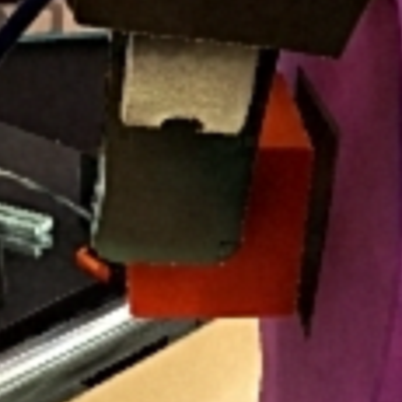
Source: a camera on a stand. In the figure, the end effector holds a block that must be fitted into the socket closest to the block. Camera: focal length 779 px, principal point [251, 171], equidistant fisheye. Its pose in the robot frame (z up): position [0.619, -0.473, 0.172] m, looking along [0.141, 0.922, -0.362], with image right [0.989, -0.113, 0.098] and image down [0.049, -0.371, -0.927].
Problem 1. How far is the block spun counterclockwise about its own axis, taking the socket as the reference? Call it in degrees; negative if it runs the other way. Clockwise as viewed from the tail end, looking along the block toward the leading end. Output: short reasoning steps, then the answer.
Across its leading end, its midline runs from [284, 264] to [298, 104]
Matched to the socket, that would run from [285, 268] to [296, 101]
So it's rolled about 5° clockwise
Answer: -5
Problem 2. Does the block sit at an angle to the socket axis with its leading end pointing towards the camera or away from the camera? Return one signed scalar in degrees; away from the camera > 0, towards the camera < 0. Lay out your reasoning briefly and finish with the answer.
If it were straight, the block would be seen about 79° from end-on
It's seen about 81° from end-on
Its tail end leans 81 - 79 = 2° away from the camera, so its leading end points towards the camera
Answer: -2
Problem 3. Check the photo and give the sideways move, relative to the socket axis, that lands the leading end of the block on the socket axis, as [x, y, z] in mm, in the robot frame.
[0.0, 1.3, -1.4]
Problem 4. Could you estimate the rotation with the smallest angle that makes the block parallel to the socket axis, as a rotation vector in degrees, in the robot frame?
[0, 3, 0]
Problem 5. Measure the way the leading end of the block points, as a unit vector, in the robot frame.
[1.00, -0.01, 0.06]
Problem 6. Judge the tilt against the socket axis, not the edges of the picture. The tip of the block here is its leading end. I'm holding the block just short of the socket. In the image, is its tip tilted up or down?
Up
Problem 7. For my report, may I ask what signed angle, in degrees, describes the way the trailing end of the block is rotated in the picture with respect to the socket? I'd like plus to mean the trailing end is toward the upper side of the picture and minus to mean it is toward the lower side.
-3°
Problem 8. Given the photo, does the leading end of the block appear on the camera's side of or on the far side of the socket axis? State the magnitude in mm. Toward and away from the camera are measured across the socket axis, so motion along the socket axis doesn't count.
Can't tell exactly from this view: somewhere between 8.0 mm to the camera's side and 5.0 mm to the far side. A closer look or another angle would help.
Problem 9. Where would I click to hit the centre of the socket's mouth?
[302, 193]
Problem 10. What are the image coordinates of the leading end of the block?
[291, 188]
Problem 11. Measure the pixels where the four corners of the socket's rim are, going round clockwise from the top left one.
[297, 75], [336, 138], [307, 328], [278, 233]
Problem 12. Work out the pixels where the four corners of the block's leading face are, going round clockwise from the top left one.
[284, 69], [315, 148], [297, 319], [273, 217]
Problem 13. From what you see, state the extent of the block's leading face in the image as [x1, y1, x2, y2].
[273, 69, 315, 319]
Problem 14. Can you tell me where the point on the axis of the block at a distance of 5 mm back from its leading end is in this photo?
[262, 189]
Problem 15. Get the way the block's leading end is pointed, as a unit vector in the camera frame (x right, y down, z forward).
[0.99, 0.00, 0.11]
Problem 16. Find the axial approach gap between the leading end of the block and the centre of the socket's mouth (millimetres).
2.5 mm
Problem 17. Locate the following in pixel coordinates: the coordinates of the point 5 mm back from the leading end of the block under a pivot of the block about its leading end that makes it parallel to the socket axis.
[262, 187]
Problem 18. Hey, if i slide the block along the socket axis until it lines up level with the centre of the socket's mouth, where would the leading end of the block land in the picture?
[305, 189]
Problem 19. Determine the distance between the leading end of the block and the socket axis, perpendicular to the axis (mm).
1.9 mm
